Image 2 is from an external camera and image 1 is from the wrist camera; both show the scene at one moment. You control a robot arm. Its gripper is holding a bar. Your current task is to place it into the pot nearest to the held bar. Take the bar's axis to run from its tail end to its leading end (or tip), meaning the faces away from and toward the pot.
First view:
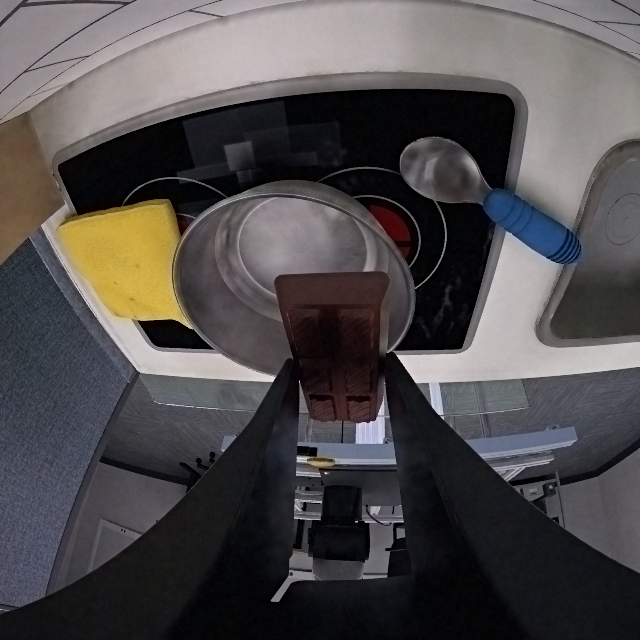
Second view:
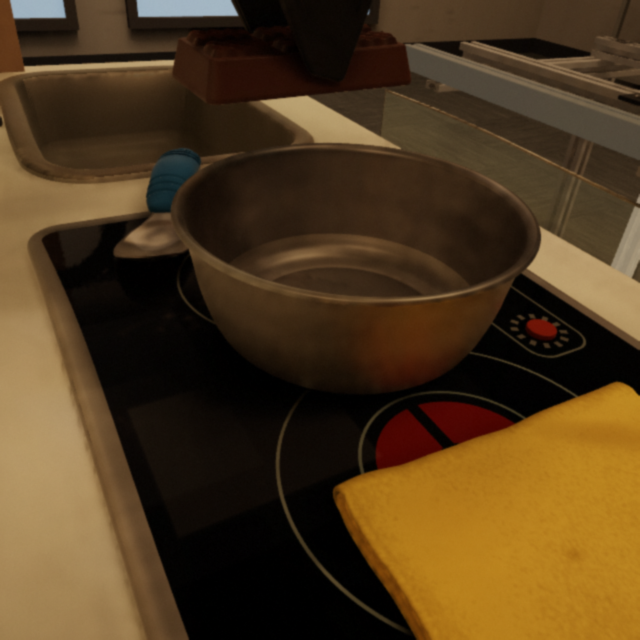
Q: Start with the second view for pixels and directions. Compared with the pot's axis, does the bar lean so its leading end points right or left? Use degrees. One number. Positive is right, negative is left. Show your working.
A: Leading end at (294, 80)
10 mm back along its center line: (294, 47)
If it were straight, that would be at (295, 46)
The difference has a component of 0.5 px left
At about 3.2 px/mm, that's 0.5 / 3.2 = 0.2 mm
Its tail end leans asin(0.2 / 10) = 1° that way, so its leading end points right
So: +1

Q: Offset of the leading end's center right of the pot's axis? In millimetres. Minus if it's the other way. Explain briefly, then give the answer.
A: Leading end at (294, 80), pot at (356, 202)
Gap along the axis ≈ 33.2 mm
Pushed straight in, it lands at (290, 178)
Its miss has a component of 67.3 px left
Scale that way ≈ 2.91 px/mm
Offset = 67.3 / 2.91 = 23.1 mm
So: -23.1

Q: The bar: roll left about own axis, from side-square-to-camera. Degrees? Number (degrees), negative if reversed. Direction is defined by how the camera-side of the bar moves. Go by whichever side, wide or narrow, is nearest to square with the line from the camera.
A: -28

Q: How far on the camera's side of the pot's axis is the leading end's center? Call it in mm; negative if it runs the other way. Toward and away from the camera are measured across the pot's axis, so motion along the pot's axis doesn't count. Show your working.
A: The second view: leading end at (294, 80), pot at (356, 202)
The first view: leading end at (339, 350), pot at (288, 310)
Let g be the gap along the axis, d the offset away from the second view's camera, and s the offset to the right in the second view
s ≈ -23.1 mm
In the second view it looks 36.5 mm out along the axis: 0.92 g + 0.4 d + 0.03 s = 36.5
In the first view it looks 21.0 mm across the axis (right is positive): 0.98 d - 0.21 s = 21.0
Solving: g = 33.3 mm, d = 16.5 mm
So: -16.5

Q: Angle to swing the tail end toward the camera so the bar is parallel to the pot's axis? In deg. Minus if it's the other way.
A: -1
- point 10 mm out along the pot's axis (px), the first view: (285, 325)
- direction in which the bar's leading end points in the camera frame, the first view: [0.09, -0.71, 0.70]
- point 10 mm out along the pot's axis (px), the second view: (359, 173)
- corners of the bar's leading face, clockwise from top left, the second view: (169, 76), (357, 61), (414, 84), (209, 106)
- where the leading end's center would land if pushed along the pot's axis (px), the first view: (342, 290)

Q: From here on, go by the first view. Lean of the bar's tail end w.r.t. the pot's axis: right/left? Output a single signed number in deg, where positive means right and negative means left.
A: 0

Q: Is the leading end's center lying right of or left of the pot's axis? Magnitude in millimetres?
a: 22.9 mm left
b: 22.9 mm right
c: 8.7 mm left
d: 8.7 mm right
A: b

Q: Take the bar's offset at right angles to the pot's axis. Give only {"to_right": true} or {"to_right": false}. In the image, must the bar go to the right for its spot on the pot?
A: {"to_right": false}
